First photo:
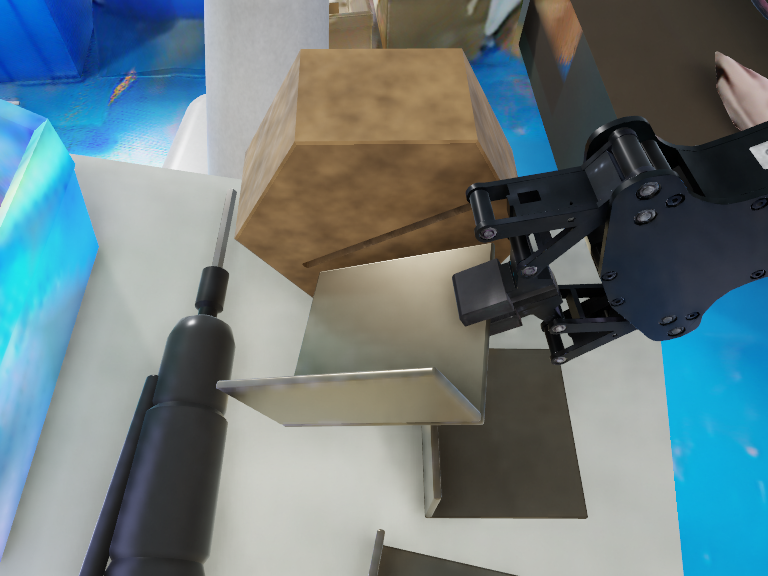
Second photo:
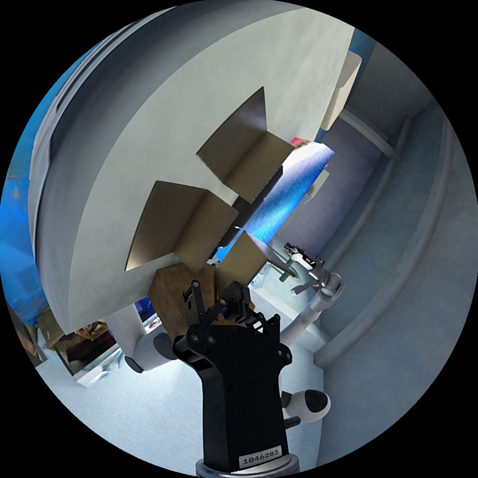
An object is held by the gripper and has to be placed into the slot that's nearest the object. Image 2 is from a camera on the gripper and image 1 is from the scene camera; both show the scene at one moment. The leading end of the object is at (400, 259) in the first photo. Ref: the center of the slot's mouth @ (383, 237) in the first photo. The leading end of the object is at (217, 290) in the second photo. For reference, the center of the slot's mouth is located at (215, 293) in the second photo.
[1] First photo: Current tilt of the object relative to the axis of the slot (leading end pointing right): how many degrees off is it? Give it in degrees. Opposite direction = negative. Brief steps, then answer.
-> Leading end at (400, 259)
50 mm back along its center line: (382, 372)
If it were straight, that would be at (407, 372)
The difference has a component of 25.4 px left
At about 2.75 px/mm, that's 25.4 / 2.75 = 9.2 mm
Its tail end leans asin(9.2 / 50) = 11° that way, so its leading end points right
Answer: 11
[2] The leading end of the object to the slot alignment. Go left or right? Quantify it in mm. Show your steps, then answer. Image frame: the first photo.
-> Leading end at (400, 259), slot at (383, 237)
Gap along the axis ≈ 11.0 mm
Pushed straight in, it lands at (399, 237)
Its miss has a component of 15.7 px right
Scale that way ≈ 2.38 px/mm
Offset = 15.7 / 2.38 = 6.6 mm
Answer: left, 6.6 mm
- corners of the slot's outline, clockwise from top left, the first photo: (301, 263), (472, 201), (476, 207), (306, 268)
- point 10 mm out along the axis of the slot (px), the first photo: (384, 257)
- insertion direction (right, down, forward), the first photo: [-0.04, -0.85, 0.53]
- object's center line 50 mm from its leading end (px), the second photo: (243, 256)
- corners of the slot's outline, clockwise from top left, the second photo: (213, 271), (216, 272), (218, 321), (214, 320)
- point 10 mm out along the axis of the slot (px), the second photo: (219, 288)
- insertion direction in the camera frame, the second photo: [-0.55, 0.76, 0.35]
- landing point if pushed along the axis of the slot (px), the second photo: (213, 295)
